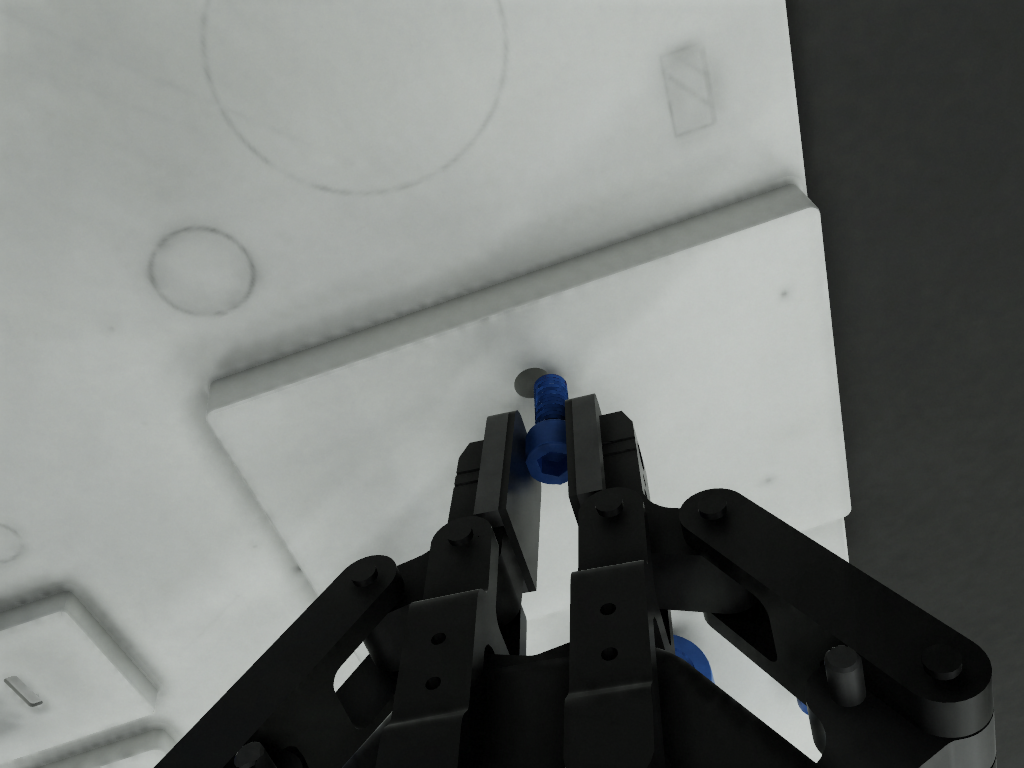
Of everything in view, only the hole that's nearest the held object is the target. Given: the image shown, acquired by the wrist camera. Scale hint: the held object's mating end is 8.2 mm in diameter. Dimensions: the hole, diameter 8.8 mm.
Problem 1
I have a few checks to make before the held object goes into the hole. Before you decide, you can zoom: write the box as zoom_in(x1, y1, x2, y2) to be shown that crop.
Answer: zoom_in(480, 320, 640, 480)
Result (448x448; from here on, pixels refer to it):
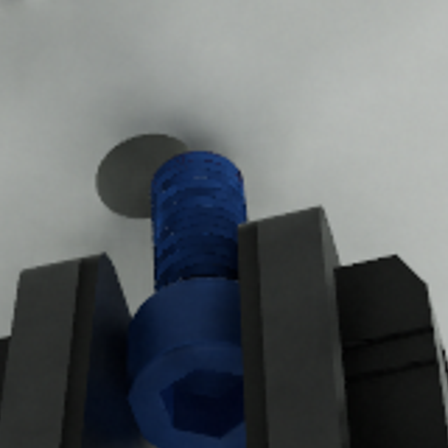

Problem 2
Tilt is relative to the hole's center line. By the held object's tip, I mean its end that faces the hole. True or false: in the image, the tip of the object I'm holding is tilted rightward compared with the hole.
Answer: True

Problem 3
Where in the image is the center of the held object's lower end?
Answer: x=196, y=184

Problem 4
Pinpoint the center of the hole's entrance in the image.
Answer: x=147, y=177

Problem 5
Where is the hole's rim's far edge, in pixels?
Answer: x=159, y=215

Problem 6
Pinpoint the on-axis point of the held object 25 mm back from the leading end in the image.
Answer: x=208, y=375

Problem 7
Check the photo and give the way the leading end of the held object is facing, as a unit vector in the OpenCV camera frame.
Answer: [-0.01, -0.61, 0.80]

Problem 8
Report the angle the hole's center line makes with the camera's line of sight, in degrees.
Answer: 37 deg

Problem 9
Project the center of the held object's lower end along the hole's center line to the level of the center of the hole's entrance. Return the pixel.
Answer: x=192, y=170
